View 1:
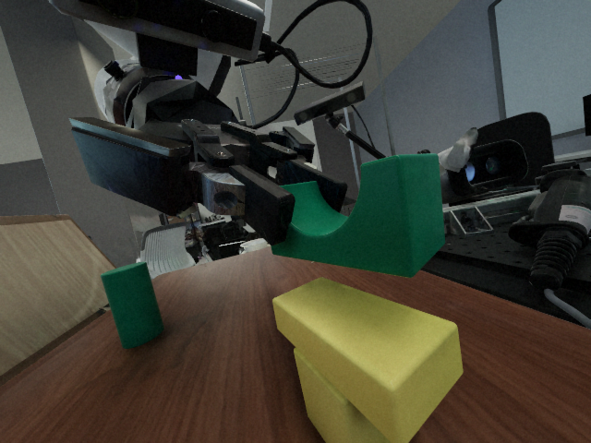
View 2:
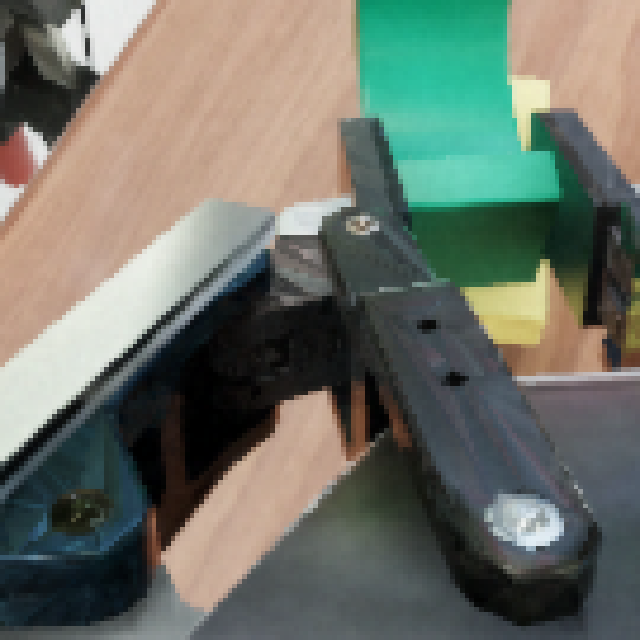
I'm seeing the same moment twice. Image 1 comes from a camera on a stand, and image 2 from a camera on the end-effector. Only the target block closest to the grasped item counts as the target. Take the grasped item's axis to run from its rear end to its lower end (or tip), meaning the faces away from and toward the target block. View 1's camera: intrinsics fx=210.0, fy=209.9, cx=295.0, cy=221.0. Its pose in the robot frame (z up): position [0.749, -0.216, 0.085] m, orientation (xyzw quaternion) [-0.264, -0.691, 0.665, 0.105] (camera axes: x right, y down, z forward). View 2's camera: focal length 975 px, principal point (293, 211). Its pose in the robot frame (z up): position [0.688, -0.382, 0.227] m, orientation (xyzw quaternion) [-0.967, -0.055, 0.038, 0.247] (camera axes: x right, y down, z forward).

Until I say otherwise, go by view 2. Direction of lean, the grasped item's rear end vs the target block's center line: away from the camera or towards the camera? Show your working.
If it were straight, the grasped item would be seen about 32° from end-on
It's seen about 35° from end-on
Its rear end leans 35 - 32 = 3° away from the camera, so its lower end points towards the camera
Answer: away

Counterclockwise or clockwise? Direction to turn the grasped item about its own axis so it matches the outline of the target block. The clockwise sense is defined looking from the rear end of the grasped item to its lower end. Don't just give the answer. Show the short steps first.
Across its lower end, its midline runs from (363, 160) to (509, 151)
Matched to the target block, that would run from (363, 150) to (510, 161)
So it's rolled about 10° counterclockwise
Answer: clockwise

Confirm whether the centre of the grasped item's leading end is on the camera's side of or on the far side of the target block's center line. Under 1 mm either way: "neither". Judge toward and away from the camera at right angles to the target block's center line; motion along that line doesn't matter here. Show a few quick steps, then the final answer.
View 2: lower end at (436, 155), target block at (481, 185)
View 1: lower end at (344, 250), target block at (340, 307)
Let g be the gap along the axis, d the offset away from view 2's camera, and s the offset to the right in view 2
s ≈ -10.2 mm
In view 2 it looks 3.8 mm out along the axis: 0.52 g + 0.85 d + 0.04 s = 3.8
In view 1 it looks 19.8 mm out along the axis: 0.87 g - 0.42 d - 0.25 s = 19.8
Solving: g = 17.2 mm, d = -5.5 mm
Answer: camera's side
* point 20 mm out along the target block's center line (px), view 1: (329, 253)
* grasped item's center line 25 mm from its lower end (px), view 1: (334, 187)
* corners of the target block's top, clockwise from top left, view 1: (269, 299), (321, 275), (458, 321), (390, 389)
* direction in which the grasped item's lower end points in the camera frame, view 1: [0.18, 0.97, 0.13]
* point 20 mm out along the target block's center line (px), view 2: (493, 134)
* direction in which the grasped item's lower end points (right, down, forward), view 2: [0.05, 0.52, 0.86]
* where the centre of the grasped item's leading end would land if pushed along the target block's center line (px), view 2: (430, 198)
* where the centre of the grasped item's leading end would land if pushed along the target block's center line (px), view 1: (352, 292)

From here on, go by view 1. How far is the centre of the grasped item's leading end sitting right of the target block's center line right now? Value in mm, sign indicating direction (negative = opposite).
5.6

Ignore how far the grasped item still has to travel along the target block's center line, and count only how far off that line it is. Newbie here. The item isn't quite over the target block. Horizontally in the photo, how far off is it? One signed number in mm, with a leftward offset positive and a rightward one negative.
-5.6 mm
